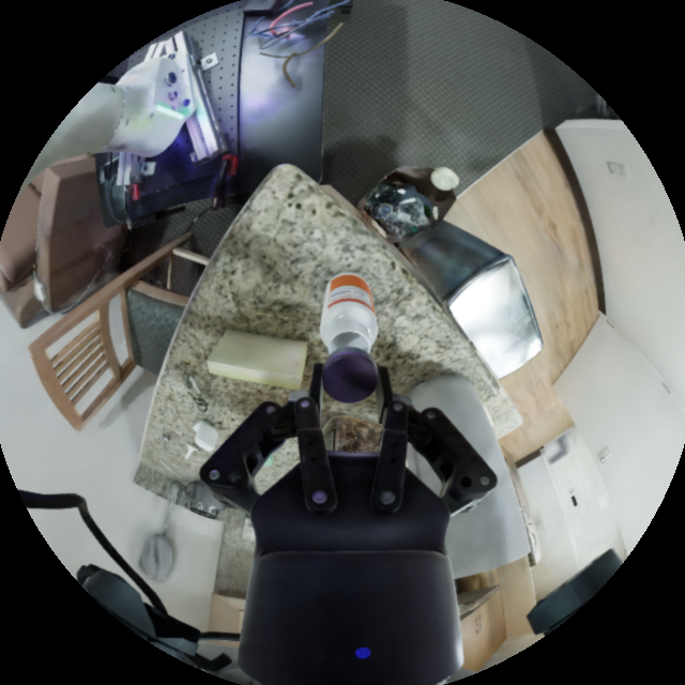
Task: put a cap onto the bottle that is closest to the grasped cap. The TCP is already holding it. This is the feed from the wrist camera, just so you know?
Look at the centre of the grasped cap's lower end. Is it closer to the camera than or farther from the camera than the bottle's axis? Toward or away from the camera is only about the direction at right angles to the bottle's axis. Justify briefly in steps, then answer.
Leading end at [349, 371], bottle at [349, 347]
Gap along the axis ≈ 22.0 mm
Pushed straight on, it lands at [349, 352]
Its miss has a component of 4.4 px farther from the camera
Scale that way ≈ 0.98 px/mm
Offset = 4.4 / 0.98 = 4.5 mm
Answer: Farther

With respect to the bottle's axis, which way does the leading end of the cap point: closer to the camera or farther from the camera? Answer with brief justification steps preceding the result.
Leading end at [349, 371]
10 mm back along its center line: [350, 378]
If it were straight, that would be at [349, 381]
The difference has a component of 2.7 px closer to the camera
At about 1.0 px/mm, that's 2.7 / 1.0 = 2.7 mm
Its rear end leans asin(2.7 / 10) = 16° that way, so its leading end points farther from the camera
Answer: Farther

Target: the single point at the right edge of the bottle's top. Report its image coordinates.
[371, 347]

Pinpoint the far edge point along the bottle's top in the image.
[349, 364]

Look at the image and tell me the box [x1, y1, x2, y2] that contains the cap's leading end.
[322, 346, 376, 394]

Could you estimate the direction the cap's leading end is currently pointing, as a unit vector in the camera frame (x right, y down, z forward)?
[-0.01, -0.37, 0.93]

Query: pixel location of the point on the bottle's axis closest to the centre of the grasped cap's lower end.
[349, 367]
